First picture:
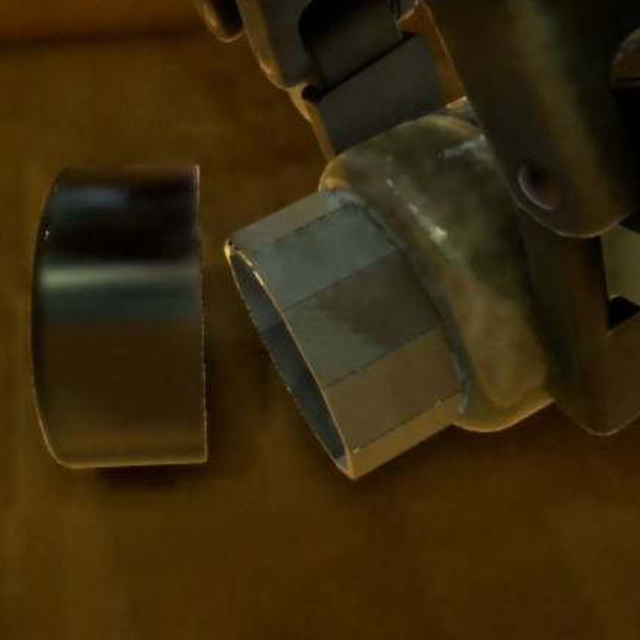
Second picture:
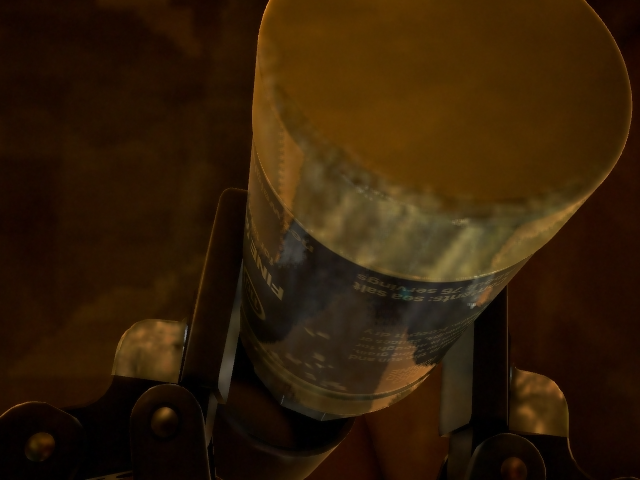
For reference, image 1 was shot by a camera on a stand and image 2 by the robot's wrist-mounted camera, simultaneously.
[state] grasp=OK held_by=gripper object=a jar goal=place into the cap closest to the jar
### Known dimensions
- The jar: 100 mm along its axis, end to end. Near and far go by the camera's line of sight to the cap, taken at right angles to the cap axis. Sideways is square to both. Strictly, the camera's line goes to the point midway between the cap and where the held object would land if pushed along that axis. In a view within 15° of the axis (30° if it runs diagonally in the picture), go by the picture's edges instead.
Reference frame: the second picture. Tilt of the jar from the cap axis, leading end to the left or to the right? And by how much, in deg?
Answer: 6 degrees right
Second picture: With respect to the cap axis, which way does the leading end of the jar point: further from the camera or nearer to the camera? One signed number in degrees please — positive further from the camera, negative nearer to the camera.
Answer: 24
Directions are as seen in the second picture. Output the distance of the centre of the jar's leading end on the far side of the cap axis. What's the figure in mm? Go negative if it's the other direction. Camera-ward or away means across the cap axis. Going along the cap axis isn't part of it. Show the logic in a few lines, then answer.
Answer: The second picture: leading end at [327, 342], cap at [282, 373]
The first picture: leading end at [283, 354], cap at [202, 307]
Let g be the gap along the axis, d the offset away from the second picture's camera, and s the offset to the right in the second picture
s ≈ 4.0 mm
In the second picture it looks 12.5 mm out along the axis: 0.65 g + 0.76 d - 0.01 s = 12.5
In the first picture it looks 11.6 mm out along the axis: 1.0 g = 11.6
Solving: g = 11.6 mm, d = 6.6 mm
Answer: 6.6
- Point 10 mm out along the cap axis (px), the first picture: [268, 305]
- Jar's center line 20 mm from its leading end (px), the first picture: [399, 291]
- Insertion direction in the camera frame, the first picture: [-1.00, 0.03, -0.06]
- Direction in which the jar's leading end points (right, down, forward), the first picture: [-0.89, 0.44, -0.14]
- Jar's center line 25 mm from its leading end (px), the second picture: [344, 303]
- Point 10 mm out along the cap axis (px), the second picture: [299, 351]
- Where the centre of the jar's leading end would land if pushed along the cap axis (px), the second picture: [307, 368]
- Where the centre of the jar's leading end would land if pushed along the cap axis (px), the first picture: [203, 357]
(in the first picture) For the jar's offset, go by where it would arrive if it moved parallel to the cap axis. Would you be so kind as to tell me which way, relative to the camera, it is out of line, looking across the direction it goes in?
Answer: Toward the camera
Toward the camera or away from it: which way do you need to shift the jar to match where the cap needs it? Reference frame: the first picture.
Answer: Away
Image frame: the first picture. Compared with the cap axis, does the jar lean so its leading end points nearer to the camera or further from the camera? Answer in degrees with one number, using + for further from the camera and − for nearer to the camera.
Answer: -1
